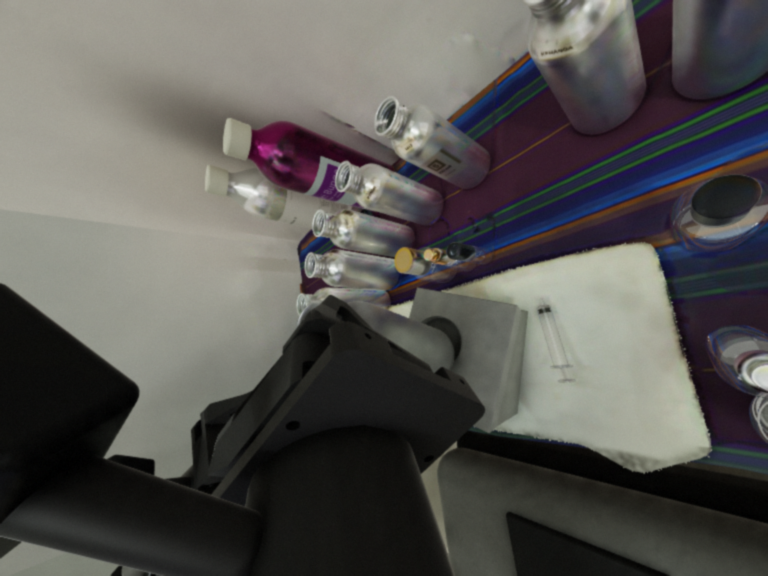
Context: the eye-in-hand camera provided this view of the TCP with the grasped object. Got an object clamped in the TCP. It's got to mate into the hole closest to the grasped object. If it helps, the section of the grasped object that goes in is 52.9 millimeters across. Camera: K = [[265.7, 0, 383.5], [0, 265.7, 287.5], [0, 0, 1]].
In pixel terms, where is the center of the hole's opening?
[435, 341]
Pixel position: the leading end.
[430, 354]
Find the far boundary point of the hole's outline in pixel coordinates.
[412, 337]
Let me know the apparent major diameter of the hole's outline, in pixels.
52
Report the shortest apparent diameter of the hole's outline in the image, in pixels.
49
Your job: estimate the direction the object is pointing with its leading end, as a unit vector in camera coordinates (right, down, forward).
[0.62, 0.29, 0.73]
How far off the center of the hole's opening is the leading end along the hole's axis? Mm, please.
Unclear from this far: about 0 to 9 mm. A closer look would settle it.
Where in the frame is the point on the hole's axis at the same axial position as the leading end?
[434, 341]
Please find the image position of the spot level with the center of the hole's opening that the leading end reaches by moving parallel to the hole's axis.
[432, 354]
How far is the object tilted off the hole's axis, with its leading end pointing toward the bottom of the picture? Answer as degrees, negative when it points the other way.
2
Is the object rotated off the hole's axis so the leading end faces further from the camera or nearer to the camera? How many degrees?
7° nearer
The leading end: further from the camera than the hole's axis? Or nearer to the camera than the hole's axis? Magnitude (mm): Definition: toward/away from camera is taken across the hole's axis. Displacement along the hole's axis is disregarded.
1.7 mm further
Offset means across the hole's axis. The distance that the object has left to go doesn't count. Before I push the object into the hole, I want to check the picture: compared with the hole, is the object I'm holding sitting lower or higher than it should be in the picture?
lower
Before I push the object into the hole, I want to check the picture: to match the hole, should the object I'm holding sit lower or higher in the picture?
higher
